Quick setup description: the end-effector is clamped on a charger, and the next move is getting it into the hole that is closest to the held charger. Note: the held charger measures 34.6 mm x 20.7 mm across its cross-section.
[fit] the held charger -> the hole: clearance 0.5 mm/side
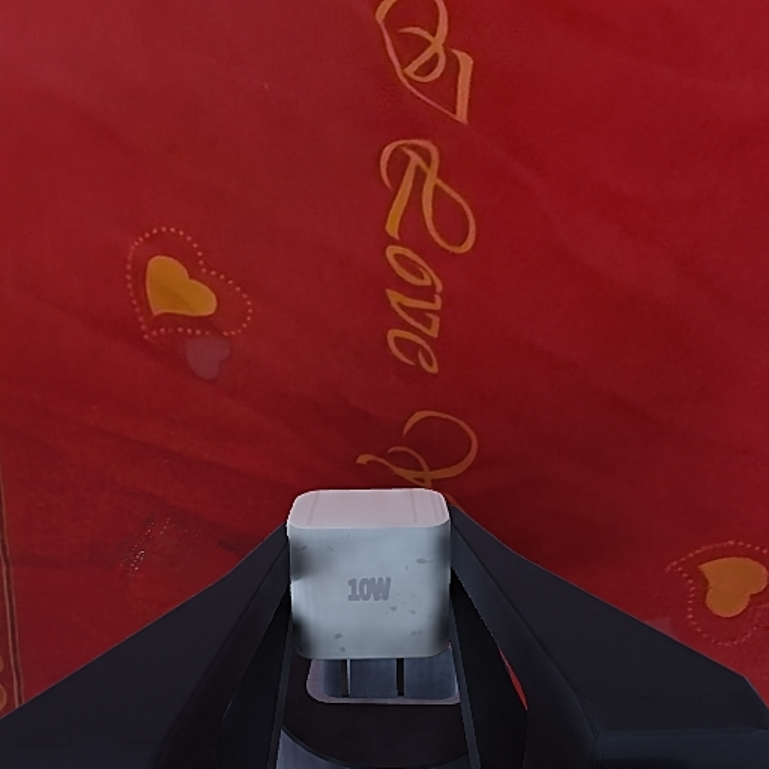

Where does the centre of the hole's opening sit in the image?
x=389, y=668
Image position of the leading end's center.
x=373, y=689
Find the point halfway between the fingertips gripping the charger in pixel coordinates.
x=370, y=535
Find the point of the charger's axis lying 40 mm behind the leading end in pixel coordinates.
x=369, y=531
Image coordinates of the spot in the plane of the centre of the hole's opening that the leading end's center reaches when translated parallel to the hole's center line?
x=373, y=702
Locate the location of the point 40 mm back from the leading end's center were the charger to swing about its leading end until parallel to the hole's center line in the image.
x=372, y=527
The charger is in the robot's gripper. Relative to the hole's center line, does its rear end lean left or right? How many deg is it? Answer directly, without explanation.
left, 1 deg
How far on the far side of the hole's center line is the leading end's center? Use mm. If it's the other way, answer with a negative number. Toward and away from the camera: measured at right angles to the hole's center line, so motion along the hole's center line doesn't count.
-12
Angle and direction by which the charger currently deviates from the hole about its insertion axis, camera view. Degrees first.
2° counterclockwise
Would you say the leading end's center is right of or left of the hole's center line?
left
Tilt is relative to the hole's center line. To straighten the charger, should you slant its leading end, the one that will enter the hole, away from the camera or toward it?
toward
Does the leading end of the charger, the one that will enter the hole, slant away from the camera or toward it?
away
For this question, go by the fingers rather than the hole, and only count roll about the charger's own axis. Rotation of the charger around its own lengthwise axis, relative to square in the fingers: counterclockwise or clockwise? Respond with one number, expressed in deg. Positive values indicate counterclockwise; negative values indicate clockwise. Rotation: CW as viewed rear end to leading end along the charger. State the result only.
-1
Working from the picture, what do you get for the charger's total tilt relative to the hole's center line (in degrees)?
3 deg
